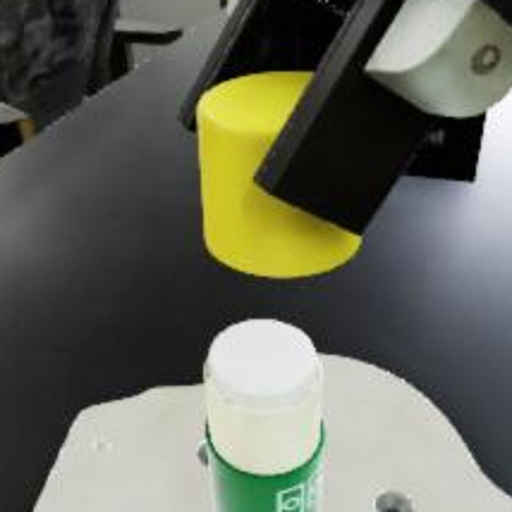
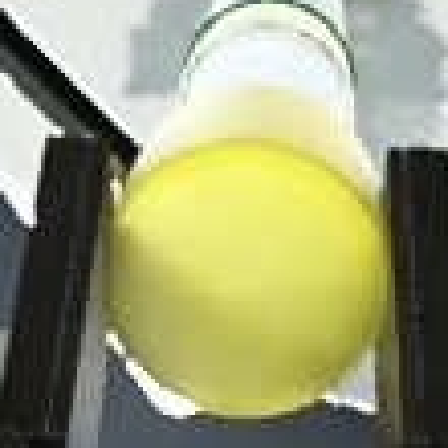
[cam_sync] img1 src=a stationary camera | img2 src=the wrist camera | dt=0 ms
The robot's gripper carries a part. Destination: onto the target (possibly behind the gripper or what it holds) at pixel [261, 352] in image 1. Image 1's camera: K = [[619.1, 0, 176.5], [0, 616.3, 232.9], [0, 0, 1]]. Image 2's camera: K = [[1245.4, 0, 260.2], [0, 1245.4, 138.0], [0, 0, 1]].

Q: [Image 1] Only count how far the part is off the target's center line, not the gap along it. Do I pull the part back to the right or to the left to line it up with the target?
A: left
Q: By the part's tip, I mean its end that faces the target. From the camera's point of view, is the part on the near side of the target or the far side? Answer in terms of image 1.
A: The far side.
